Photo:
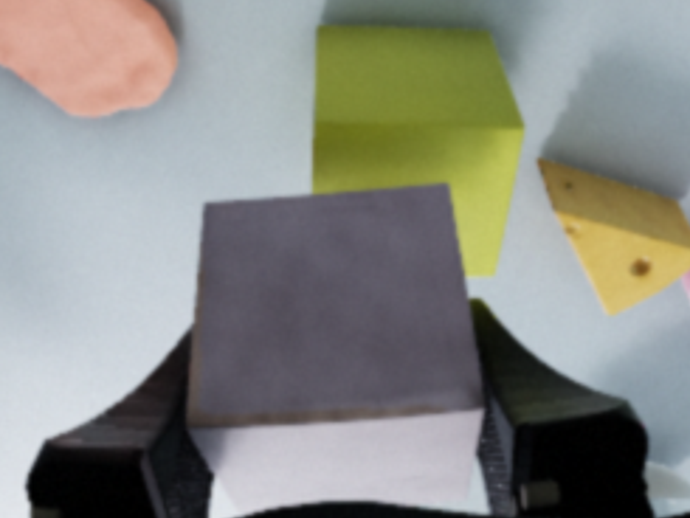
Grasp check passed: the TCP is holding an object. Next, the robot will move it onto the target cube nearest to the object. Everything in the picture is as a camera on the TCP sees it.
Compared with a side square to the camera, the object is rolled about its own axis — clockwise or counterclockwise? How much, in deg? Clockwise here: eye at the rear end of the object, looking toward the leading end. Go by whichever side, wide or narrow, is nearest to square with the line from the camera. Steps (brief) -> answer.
Across its leading end, its midline runs from [225, 270] to [446, 253]
Square to the camera, that would run from [224, 267] to [445, 256]
So it's rolled about 3° counterclockwise
Answer: 3° counterclockwise
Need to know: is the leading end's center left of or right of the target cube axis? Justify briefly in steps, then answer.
Leading end at [335, 263], target cube at [412, 207]
Gap along the axis ≈ 26.4 mm
Pushed straight on, it lands at [334, 201]
Its miss has a component of 77.3 px left
Scale that way ≈ 3.4 px/mm
Offset = 77.3 / 3.4 = 22.7 mm
Answer: Left
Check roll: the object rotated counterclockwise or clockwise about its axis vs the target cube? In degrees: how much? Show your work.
Across its leading end, its midline runs from [225, 270] to [446, 253]
Matched to the target cube, that would run from [223, 263] to [445, 260]
So it's rolled about 7° counterclockwise
Answer: 7° counterclockwise
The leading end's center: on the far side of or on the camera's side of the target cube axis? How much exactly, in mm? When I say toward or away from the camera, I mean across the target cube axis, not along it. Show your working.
Leading end at [335, 263], target cube at [412, 207]
Gap along the axis ≈ 26.4 mm
Pushed straight on, it lands at [334, 201]
Its miss has a component of 12.3 px towards the camera
Scale that way ≈ 2.61 px/mm
Offset = 12.3 / 2.61 = 4.7 mm
Answer: 4.7 mm to the camera's side
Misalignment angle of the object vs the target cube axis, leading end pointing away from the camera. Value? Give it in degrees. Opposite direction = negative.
-11
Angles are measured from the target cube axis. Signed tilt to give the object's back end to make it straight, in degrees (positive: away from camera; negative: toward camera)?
-11°
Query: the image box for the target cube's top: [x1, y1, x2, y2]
[309, 121, 527, 279]
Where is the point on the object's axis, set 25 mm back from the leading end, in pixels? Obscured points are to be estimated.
[338, 343]
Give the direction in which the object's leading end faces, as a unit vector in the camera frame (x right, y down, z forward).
[-0.02, -0.67, 0.74]
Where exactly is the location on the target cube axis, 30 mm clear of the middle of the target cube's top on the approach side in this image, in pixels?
[421, 278]
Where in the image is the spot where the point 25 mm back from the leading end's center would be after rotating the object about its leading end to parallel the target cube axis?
[335, 332]
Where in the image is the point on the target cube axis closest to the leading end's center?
[420, 269]
